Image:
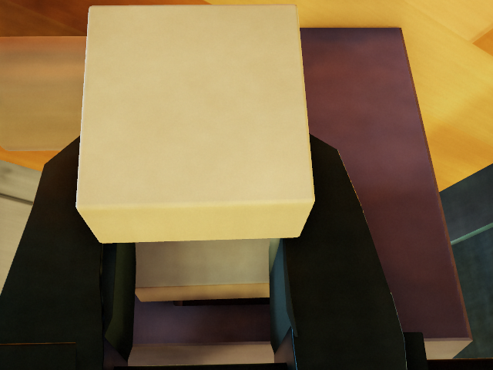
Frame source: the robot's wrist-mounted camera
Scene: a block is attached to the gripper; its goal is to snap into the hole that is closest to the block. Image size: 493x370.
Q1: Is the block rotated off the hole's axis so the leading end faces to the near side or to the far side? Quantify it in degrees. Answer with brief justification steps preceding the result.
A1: If it were straight, the block would be seen about 27° from end-on
It's seen about 16° from end-on
Its rear end leans 27 - 16 = 11° to the near side, so its leading end points to the far side
Final answer: far side, 11°

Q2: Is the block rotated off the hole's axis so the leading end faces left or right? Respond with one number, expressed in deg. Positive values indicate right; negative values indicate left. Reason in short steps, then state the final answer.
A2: Leading end at (205, 234)
50 mm back along its center line: (198, 136)
If it were straight, that would be at (193, 84)
The difference has a component of 4.3 px right
At about 6.8 px/mm, that's 4.3 / 6.8 = 0.6 mm
Its rear end leans asin(0.6 / 50) = 1° that way, so its leading end points left
Final answer: -1

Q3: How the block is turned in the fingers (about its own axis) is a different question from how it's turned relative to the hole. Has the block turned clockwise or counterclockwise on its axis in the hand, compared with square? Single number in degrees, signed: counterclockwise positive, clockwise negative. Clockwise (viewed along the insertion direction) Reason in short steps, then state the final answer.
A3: Across its leading end, its midline runs from (141, 236) to (269, 232)
Square in the fingers, that would run from (141, 235) to (269, 233)
So it's rolled about 1° counterclockwise
Final answer: 1

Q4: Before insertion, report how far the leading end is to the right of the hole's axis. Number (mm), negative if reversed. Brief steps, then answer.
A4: Leading end at (205, 234), hole at (239, 242)
Gap along the axis ≈ 4.3 mm
Pushed straight in, it lands at (206, 242)
Its miss has a component of 33.0 px left
Scale that way ≈ 4.36 px/mm
Offset = 33.0 / 4.36 = 7.6 mm
Final answer: -7.6
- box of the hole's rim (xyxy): [173, 185, 308, 306]
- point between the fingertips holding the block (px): (202, 158)
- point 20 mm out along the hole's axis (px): (240, 198)
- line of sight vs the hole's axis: 26°
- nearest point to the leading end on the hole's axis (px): (239, 233)
